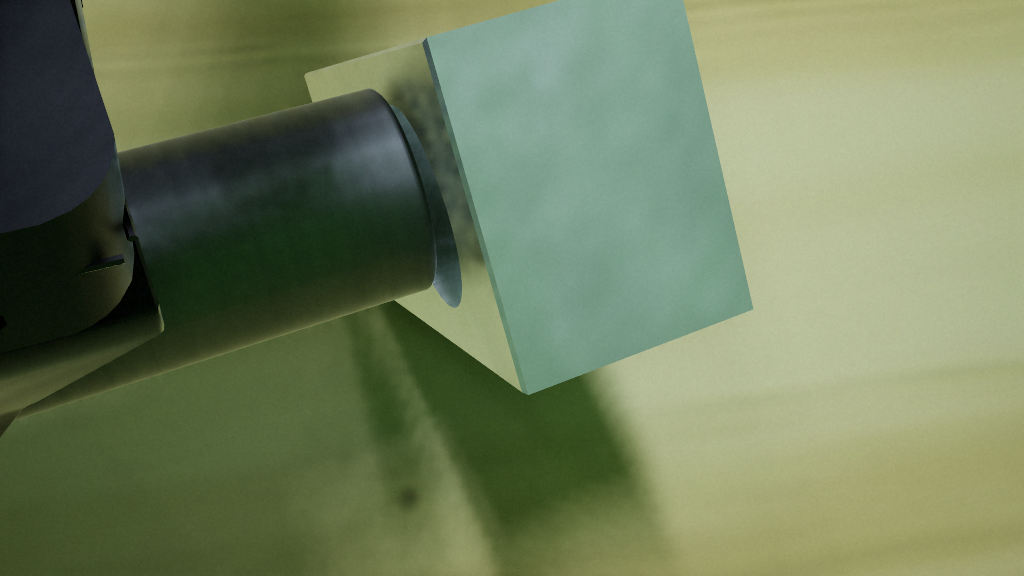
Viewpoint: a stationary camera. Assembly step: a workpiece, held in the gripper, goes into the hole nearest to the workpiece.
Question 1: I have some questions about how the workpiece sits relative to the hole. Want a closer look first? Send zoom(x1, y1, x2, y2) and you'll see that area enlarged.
zoom(90, 0, 520, 430)
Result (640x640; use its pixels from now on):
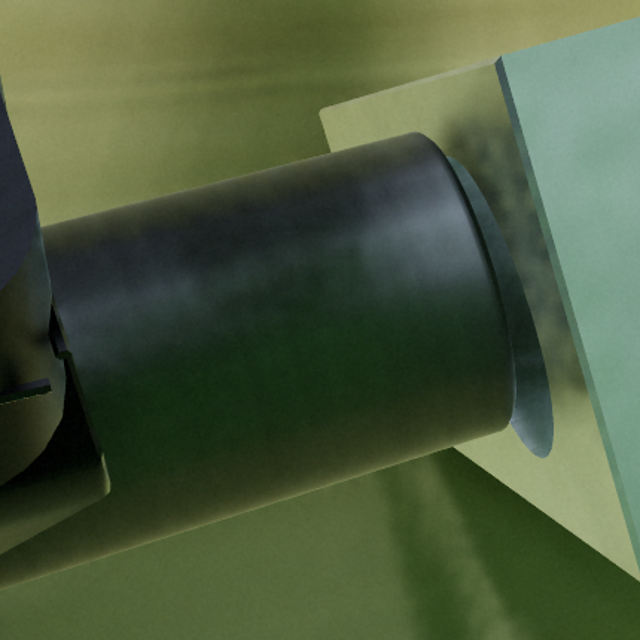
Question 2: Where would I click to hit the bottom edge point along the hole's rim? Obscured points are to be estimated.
(541,458)
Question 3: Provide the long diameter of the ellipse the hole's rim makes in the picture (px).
317 px
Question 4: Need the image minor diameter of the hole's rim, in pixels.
64 px
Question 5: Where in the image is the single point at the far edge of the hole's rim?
(464,316)
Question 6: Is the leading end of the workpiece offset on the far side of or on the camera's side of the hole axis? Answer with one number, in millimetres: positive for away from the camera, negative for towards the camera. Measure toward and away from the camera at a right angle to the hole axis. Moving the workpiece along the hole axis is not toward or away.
-0.6
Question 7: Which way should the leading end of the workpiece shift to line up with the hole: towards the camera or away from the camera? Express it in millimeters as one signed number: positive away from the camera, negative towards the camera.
0.6
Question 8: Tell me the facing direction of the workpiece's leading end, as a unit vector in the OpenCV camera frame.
[0.91, -0.30, 0.29]
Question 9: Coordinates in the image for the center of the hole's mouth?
(493,309)
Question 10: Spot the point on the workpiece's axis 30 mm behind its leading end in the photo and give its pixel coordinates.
(173,364)
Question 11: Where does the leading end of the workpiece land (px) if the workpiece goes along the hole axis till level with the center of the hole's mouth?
(482,275)
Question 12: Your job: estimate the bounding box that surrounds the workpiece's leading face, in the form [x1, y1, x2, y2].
[407, 129, 518, 429]
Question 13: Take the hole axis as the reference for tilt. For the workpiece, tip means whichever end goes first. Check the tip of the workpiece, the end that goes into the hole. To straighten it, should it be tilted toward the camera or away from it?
Toward the camera
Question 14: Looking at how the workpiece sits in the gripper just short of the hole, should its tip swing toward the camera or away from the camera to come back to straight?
Its tip should swing 2° toward the camera.
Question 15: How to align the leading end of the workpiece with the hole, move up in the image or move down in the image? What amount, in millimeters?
down, 3.7 mm
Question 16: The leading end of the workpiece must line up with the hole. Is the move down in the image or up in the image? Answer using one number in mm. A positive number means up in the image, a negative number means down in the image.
-3.7
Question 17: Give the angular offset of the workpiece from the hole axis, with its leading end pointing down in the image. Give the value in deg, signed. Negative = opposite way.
2
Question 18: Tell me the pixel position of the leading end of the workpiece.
(460,282)
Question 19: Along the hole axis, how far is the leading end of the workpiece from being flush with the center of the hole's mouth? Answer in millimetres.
2.5 mm
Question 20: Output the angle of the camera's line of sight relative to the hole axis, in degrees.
78 degrees
